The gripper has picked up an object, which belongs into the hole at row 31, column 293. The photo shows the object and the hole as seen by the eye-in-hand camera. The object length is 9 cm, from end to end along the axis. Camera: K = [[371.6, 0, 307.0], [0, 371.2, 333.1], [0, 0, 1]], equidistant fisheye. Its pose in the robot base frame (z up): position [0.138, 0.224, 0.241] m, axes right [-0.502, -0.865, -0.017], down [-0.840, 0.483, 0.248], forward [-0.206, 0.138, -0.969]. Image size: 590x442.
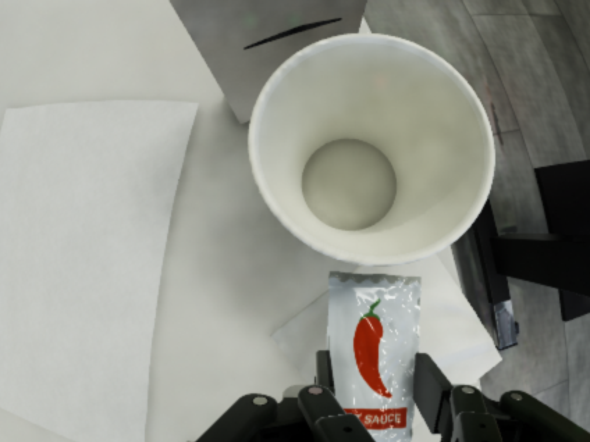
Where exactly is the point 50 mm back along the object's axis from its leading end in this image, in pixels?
(371, 381)

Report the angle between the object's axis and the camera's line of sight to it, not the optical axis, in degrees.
84.6°

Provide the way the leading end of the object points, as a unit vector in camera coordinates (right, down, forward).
[0.03, -1.00, -0.07]

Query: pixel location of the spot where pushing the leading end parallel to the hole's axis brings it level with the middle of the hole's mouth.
(285, 55)

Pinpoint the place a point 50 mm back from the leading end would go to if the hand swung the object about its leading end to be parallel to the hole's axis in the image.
(408, 369)

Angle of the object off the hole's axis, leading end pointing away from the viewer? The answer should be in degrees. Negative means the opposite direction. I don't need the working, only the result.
14.4

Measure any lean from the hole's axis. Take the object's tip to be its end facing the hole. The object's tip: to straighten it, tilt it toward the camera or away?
Toward, by 14.4°.

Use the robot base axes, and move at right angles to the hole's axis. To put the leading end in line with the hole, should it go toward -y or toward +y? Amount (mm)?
-y, 4.9 mm

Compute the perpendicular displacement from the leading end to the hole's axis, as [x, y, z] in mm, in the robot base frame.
[-0.8, -4.9, 20.0]

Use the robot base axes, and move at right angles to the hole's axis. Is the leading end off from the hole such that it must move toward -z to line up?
No

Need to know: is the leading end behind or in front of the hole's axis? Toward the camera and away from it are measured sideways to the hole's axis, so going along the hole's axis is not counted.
Behind

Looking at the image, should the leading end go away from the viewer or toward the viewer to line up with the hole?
Toward

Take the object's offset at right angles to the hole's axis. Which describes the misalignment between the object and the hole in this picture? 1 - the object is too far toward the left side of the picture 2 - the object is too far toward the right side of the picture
1

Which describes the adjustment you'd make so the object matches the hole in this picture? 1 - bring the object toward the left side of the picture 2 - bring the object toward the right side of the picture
2

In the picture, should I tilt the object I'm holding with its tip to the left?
Yes

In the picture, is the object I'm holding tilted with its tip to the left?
No

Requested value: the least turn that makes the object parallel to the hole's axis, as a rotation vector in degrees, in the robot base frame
[-2, -10, 23]

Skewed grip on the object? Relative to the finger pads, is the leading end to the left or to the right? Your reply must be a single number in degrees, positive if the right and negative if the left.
0.8
